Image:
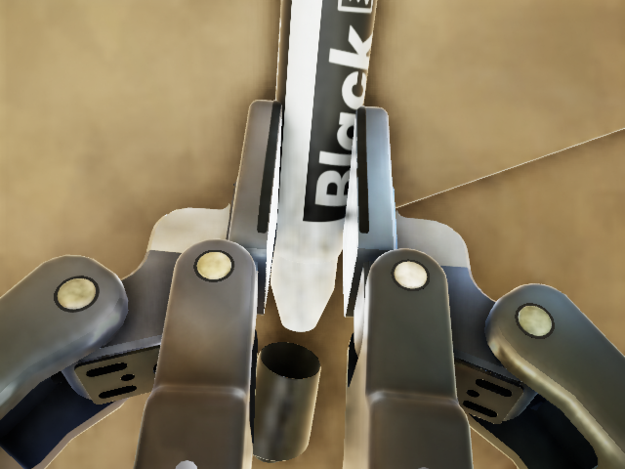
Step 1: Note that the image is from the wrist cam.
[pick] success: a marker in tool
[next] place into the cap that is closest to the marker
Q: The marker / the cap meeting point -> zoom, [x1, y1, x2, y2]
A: [150, 110, 480, 440]
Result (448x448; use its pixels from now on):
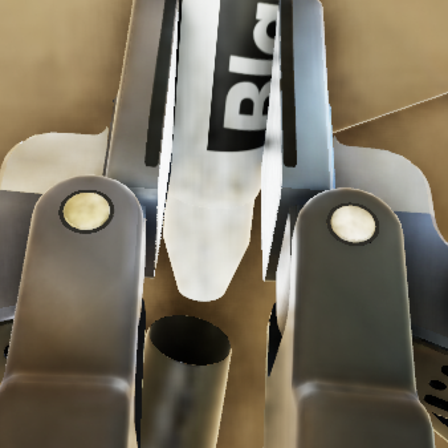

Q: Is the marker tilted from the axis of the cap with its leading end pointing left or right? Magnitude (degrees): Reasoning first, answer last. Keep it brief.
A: Leading end at (201, 288)
30 mm back along its center line: (216, 123)
If it were straight, that would be at (241, 126)
The difference has a component of 24.7 px left
At about 6.35 px/mm, that's 24.7 / 6.35 = 3.9 mm
Its back end leans asin(3.9 / 30) = 7° that way, so its leading end points right
Final answer: Right, 7 degrees

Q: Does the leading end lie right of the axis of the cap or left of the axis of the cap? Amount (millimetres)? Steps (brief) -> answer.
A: Leading end at (201, 288), cap at (189, 340)
Gap along the axis ≈ 10.9 mm
Pushed straight in, it lands at (188, 341)
Its miss has a component of 0.8 px left
Scale that way ≈ 5.66 px/mm
Offset = 0.8 / 5.66 = 0.1 mm
Final answer: Left, 0.1 mm

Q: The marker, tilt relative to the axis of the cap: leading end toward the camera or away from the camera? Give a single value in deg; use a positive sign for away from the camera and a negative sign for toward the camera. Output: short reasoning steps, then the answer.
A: Leading end at (201, 288)
30 mm back along its center line: (216, 123)
If it were straight, that would be at (241, 126)
The difference has a component of 1.2 px toward the camera
At about 2.0 px/mm, that's 1.2 / 2.0 = 0.6 mm
Its back end leans asin(0.6 / 30) = 1° that way, so its leading end points away from the camera
Final answer: +1
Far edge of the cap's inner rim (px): (195, 318)
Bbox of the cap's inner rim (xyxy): [148, 316, 229, 366]
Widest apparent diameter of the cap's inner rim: 83 px
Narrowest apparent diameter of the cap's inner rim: 47 px
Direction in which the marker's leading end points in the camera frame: [-0.09, 0.92, 0.38]
